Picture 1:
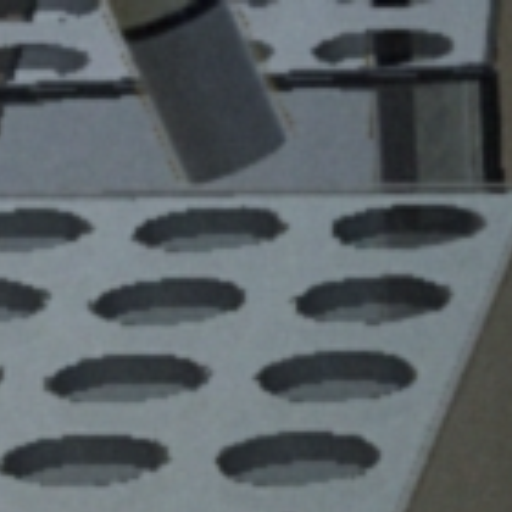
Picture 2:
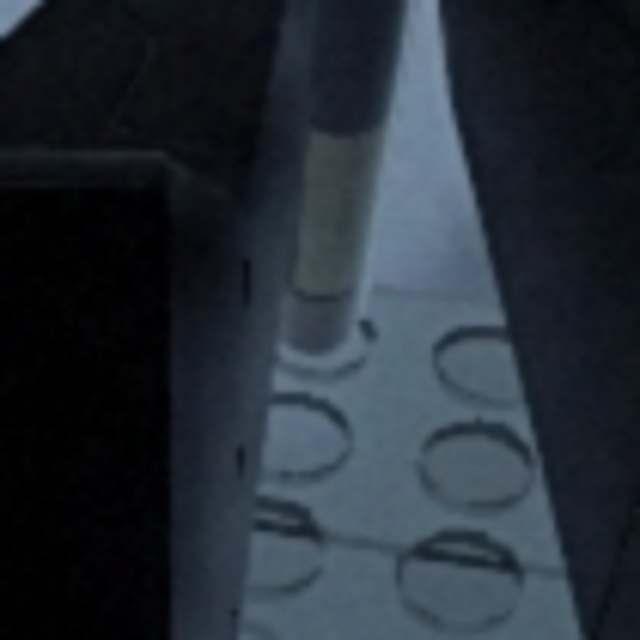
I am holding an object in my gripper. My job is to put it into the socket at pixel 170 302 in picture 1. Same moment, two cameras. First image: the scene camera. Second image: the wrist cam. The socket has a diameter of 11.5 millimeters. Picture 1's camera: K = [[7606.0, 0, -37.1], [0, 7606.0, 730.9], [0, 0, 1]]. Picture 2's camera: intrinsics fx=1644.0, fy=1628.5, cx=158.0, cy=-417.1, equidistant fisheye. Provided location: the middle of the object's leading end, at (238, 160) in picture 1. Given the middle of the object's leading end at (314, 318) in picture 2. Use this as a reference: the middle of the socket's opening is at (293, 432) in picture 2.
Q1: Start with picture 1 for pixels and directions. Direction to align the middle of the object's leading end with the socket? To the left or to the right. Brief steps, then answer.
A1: Leading end at (238, 160), socket at (170, 302)
Gap along the axis ≈ 11.1 mm
Pushed straight in, it lands at (246, 301)
Its miss has a component of 76.5 px to the right
Scale that way ≈ 13.22 px/mm
Offset = 76.5 / 13.22 = 5.8 mm
Answer: Left

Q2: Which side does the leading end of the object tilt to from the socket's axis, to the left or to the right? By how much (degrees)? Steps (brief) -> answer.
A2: Leading end at (238, 160)
10 mm back along its center line: (184, 40)
If it were straight, that would be at (230, 30)
The difference has a component of 46.5 px to the left
At about 13.39 px/mm, that's 46.5 / 13.39 = 3.5 mm
Its back end leans asin(3.5 / 10) = 20° that way, so its leading end points to the right
Answer: 20 degrees right

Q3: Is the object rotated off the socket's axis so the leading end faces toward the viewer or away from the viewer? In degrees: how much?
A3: 3 degrees toward

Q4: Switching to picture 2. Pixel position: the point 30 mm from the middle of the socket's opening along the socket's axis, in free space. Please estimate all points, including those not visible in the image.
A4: (324, 212)

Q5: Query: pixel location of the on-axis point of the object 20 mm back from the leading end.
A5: (326, 221)

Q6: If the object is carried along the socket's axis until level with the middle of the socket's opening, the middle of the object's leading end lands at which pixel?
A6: (302, 393)
